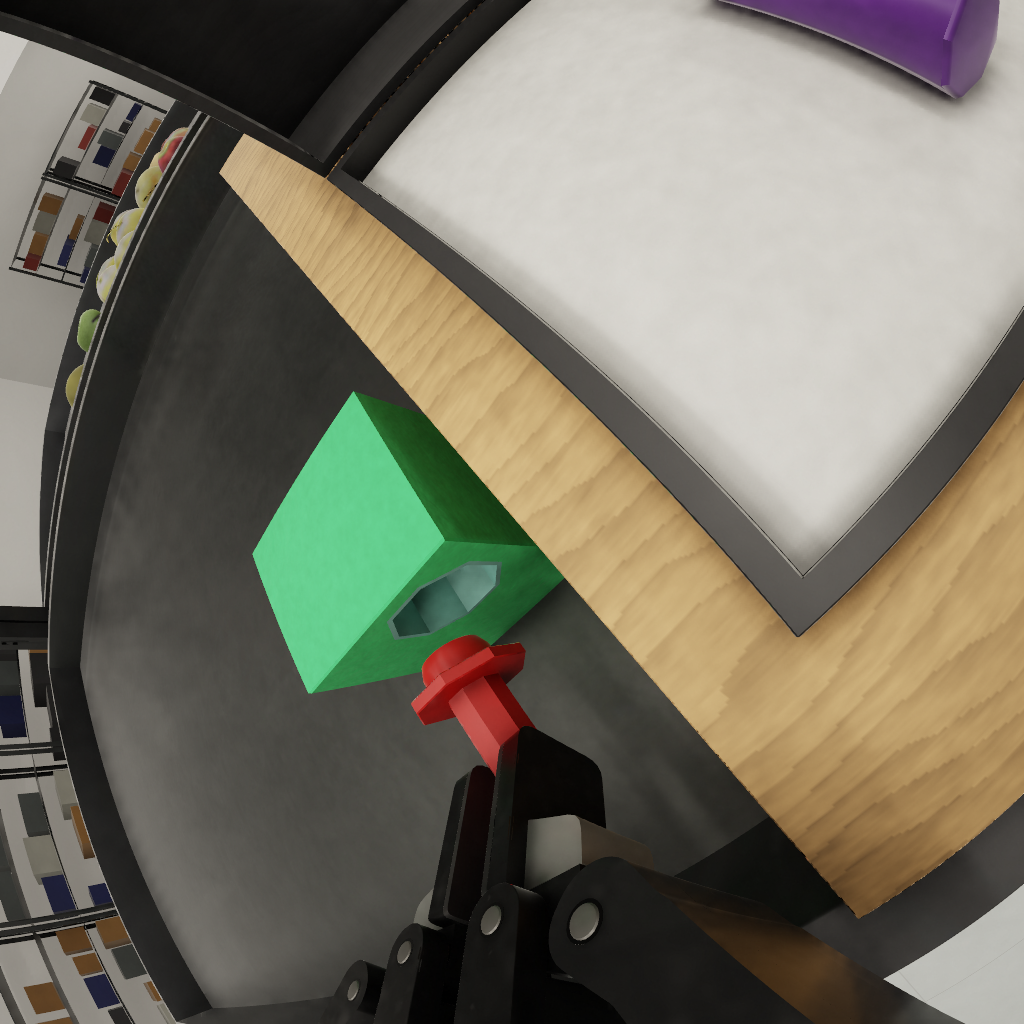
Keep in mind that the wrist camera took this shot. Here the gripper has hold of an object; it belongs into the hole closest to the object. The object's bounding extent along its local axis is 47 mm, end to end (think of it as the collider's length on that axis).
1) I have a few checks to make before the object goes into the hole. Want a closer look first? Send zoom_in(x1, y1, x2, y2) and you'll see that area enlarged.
zoom_in(240, 510, 550, 820)
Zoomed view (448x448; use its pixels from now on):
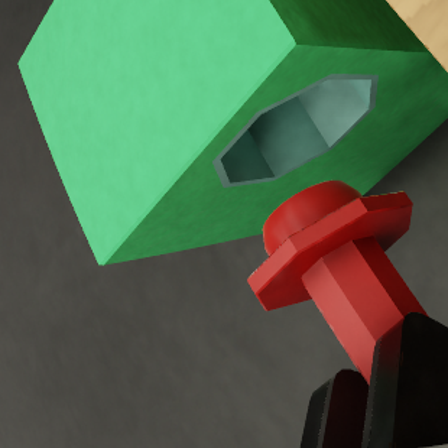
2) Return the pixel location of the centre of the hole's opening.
(299, 133)
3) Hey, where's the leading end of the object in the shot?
(304, 208)
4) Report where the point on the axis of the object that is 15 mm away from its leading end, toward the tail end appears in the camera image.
(352, 283)
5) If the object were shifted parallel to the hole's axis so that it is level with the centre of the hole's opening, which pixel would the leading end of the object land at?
(263, 138)
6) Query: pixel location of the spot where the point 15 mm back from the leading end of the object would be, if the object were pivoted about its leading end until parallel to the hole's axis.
(352, 285)
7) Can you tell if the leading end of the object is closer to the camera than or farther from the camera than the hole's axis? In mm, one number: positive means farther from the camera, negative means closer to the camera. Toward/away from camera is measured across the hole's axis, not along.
-6.3
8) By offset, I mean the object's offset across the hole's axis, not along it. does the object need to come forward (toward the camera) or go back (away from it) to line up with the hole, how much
back, 6.3 mm
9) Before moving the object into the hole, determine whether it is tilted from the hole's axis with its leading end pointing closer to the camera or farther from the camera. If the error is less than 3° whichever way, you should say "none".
farther
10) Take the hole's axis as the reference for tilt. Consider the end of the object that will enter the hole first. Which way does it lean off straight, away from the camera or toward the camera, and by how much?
Away from the camera, 4.1°
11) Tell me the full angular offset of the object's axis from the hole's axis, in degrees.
4.2
